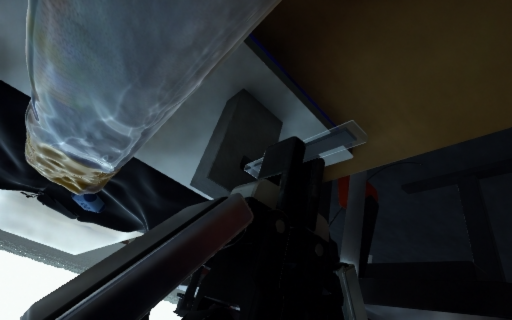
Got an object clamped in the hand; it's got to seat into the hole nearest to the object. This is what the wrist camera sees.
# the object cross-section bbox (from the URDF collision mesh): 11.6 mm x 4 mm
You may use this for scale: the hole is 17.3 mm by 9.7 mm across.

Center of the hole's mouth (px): (252, 168)
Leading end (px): (251, 172)
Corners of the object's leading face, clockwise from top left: (244, 164), (259, 174), (257, 179), (243, 170)
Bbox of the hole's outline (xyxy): [239, 154, 264, 182]
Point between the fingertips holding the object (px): (294, 153)
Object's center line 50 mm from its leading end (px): (321, 145)
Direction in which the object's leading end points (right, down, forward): [-0.65, 0.27, 0.71]
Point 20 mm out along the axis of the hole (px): (275, 159)
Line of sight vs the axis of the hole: 43.7°
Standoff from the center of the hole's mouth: 0.8 mm
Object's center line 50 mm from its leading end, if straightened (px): (322, 145)
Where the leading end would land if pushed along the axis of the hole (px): (250, 172)

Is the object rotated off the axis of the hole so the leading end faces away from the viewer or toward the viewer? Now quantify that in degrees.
Away, 0.7°

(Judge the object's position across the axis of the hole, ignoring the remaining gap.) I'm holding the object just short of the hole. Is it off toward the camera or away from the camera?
It's off toward the camera.

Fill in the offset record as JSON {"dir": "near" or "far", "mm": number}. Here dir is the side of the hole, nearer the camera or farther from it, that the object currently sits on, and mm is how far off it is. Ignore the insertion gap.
{"dir": "near", "mm": 2.4}

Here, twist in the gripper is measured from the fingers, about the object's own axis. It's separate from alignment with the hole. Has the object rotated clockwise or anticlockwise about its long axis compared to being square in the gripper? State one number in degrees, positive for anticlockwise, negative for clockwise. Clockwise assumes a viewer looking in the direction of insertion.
0.2
